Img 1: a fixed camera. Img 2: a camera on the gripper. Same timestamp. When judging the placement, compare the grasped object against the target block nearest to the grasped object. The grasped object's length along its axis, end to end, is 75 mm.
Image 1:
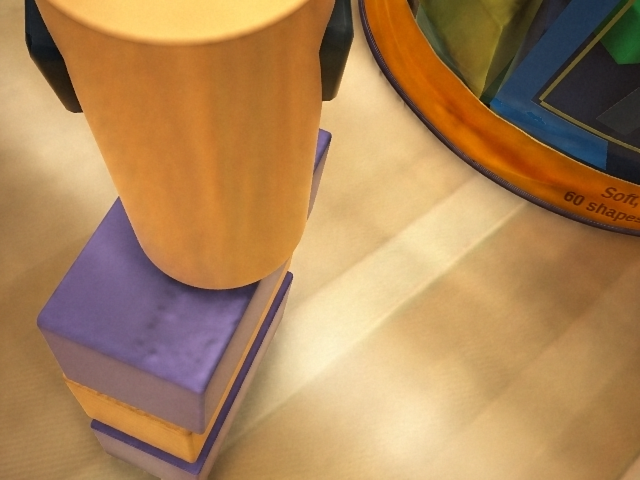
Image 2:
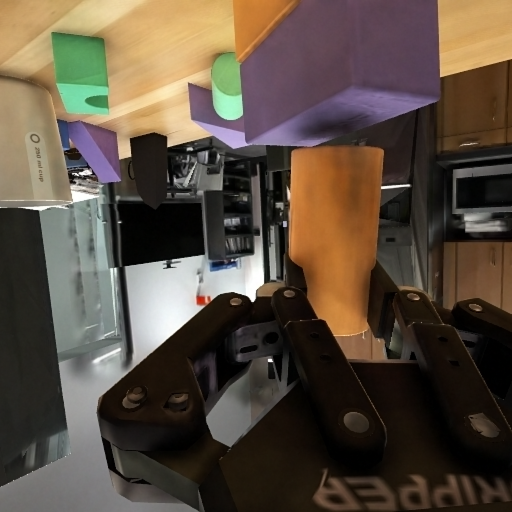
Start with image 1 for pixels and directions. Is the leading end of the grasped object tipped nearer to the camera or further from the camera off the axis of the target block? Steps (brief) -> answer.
If it were straight, the grasped object would be seen about 32° from end-on
It's seen about 27° from end-on
Its rear end leans 32 - 27 = 5° nearer to the camera, so its leading end points further from the camera
Answer: Further

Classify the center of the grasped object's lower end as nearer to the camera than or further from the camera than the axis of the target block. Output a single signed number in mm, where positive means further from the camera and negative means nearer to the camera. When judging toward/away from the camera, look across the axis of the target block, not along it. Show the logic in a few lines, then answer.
Image 1: leading end at [221, 208], target block at [200, 214]
Image 2: leading end at [336, 150], target block at [326, 126]
Let g be the gap along the axis, d the offset away from image 1's camera, and s the offset to the right in image 1
s ≈ 4.7 mm
In image 1 it looks 1.3 mm out along the axis: 0.52 g + 0.85 d - 0.02 s = 1.3
In image 2 it looks 10.0 mm out along the axis: 0.97 g - 0.23 d + 0.05 s = 10.0
Solving: g = 9.1 mm, d = -3.9 mm
Answer: -3.9

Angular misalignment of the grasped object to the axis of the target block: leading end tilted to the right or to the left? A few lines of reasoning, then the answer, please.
Leading end at [221, 208]
50 mm back along its center line: [201, 57]
If it were straight, that would be at [225, 35]
The difference has a component of 24.1 px to the left
At about 6.69 px/mm, that's 24.1 / 6.69 = 3.6 mm
Its rear end leans asin(3.6 / 50) = 4° that way, so its leading end points to the right
Answer: Right
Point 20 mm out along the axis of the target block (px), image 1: [199, 164]
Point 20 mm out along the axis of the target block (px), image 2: [328, 176]
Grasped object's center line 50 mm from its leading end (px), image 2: [330, 265]
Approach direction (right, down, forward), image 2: [-0.06, -0.99, -0.10]
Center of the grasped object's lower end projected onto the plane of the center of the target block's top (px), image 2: [335, 128]
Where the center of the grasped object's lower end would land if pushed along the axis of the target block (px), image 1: [221, 228]
